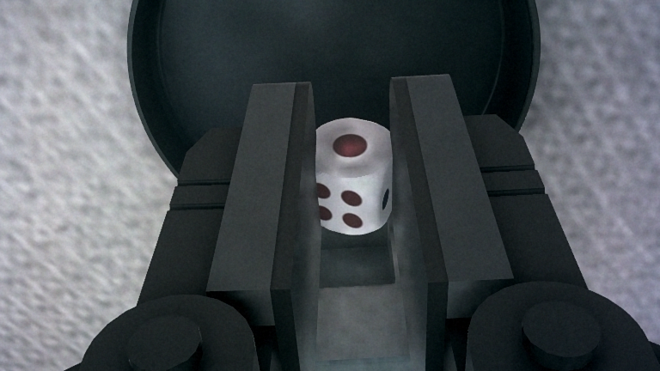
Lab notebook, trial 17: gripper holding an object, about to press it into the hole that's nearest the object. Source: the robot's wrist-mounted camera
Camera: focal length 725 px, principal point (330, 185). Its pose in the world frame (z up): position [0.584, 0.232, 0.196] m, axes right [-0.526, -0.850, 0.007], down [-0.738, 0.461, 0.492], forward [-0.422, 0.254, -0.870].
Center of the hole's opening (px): (352, 253)
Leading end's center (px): (352, 204)
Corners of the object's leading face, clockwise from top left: (329, 169), (403, 186), (378, 244), (299, 224)
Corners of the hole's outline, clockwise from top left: (312, 226), (388, 221), (396, 283), (314, 288)
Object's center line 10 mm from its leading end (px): (350, 151)
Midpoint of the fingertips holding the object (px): (354, 178)
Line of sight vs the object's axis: 42.5 degrees
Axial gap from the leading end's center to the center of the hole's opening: 19.7 mm
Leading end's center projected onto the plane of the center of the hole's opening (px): (355, 288)

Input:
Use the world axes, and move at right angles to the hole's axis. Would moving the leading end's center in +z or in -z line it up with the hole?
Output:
-z

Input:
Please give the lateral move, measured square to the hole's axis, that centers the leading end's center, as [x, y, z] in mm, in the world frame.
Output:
[1.9, -0.8, -6.6]

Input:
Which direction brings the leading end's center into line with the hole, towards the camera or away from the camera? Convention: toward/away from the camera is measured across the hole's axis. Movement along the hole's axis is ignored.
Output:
Away

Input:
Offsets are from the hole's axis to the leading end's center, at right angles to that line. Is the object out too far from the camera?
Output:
No

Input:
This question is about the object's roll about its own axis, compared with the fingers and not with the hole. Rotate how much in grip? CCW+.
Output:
+21.4°

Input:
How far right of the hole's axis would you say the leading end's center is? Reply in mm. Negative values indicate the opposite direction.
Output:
0.3

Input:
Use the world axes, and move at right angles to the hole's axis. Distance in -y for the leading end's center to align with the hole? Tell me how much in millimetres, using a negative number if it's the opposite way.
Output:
0.8

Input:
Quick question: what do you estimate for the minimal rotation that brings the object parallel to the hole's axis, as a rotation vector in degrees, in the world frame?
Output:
[0, -1, 0]

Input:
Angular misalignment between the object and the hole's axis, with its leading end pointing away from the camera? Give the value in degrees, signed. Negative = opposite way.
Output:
-1.0

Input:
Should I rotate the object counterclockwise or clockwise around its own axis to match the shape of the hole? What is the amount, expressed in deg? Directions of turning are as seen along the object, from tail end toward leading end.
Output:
Counterclockwise, 23.1 degrees

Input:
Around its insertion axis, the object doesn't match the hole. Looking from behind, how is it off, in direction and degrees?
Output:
Clockwise by 23.1°

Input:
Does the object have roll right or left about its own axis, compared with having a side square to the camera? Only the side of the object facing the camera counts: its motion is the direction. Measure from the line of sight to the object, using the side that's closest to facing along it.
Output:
Left
